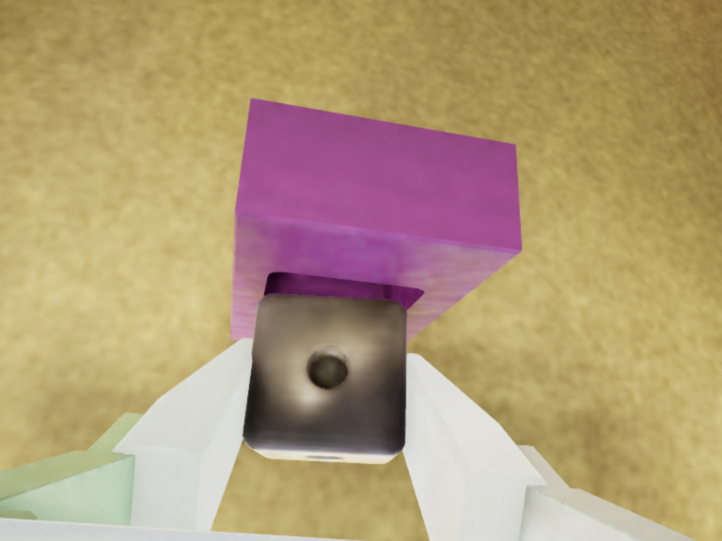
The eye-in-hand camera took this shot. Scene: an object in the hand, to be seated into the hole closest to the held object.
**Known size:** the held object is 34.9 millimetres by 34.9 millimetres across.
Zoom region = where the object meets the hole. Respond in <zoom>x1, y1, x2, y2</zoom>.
<zoom>240, 191, 590, 541</zoom>
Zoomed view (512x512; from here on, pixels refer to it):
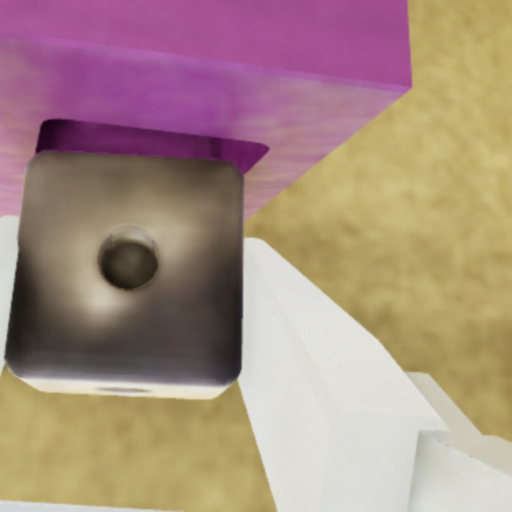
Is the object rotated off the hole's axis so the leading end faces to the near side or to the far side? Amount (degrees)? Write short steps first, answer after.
If it were straight, the object would be seen about 73° from end-on
It's seen about 73° from end-on
Its rear end leans 73 - 73 = 0°
Answer: 0°
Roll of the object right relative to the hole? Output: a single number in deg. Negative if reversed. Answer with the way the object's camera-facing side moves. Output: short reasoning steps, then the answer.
Across its leading end, its midline runs from [41, 177] to [232, 186]
Matched to the hole, that would run from [40, 171] to [229, 191]
So it's rolled about 11° left
Answer: -11
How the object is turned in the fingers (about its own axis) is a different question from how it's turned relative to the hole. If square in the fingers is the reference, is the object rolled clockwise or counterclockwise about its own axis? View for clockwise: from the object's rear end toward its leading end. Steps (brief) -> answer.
Across its leading end, its midline runs from [41, 177] to [232, 186]
Square in the fingers, that would run from [40, 175] to [232, 188]
So it's rolled about 4° counterclockwise
Answer: counterclockwise
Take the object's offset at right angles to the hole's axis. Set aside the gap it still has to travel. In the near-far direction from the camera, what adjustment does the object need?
Move it nearer the camera.
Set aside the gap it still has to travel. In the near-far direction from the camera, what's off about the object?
It's too far from the camera.
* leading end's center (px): [137, 181]
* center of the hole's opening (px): [140, 165]
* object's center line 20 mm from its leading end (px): [130, 296]
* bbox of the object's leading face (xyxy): [28, 144, 243, 212]
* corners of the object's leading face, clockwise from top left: [28, 144], [243, 155], [224, 212], [51, 203]
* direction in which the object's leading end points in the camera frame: [0.04, -0.93, 0.37]
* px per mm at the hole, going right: 5.7
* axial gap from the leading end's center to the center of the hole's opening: 2.5 mm
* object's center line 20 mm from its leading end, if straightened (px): [129, 296]
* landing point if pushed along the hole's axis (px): [138, 168]
